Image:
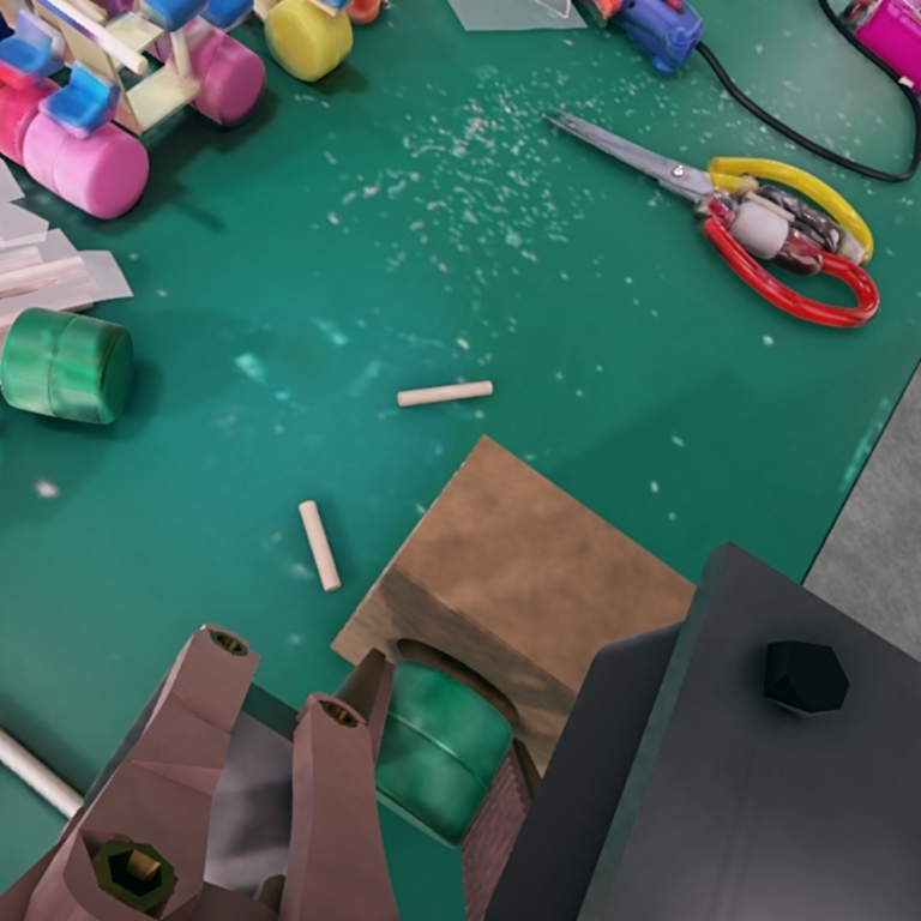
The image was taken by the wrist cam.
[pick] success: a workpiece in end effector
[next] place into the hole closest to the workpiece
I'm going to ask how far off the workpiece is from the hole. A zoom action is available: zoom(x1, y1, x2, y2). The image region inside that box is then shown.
zoom(350, 590, 590, 830)
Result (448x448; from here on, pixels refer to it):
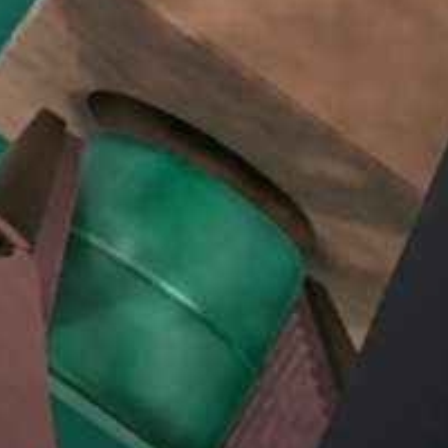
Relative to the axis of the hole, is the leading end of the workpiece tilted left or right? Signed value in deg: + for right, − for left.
0.5
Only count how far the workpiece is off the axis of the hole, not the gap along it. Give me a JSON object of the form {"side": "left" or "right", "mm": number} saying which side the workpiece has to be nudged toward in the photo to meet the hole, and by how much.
{"side": "left", "mm": 1.9}
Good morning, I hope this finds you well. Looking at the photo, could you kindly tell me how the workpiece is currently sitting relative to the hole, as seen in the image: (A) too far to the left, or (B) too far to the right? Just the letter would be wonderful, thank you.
B
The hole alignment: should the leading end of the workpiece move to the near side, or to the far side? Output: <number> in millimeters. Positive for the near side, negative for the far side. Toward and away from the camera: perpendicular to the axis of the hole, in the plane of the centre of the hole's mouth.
0.4
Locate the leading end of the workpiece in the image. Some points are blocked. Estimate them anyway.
(198, 199)
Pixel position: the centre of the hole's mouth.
(197, 169)
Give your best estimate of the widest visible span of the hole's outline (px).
270
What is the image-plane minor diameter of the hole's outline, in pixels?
65
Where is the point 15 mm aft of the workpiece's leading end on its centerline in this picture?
(133, 310)
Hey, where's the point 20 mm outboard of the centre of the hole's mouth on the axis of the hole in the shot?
(112, 318)
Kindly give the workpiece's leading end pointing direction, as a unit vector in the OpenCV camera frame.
[0.51, -0.71, 0.49]
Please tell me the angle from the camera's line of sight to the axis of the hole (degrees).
76.3
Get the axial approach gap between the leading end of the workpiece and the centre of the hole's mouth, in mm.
3.0
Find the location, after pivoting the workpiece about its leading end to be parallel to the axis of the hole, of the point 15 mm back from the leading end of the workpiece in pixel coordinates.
(134, 311)
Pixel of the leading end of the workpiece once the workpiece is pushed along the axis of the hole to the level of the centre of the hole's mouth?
(210, 178)
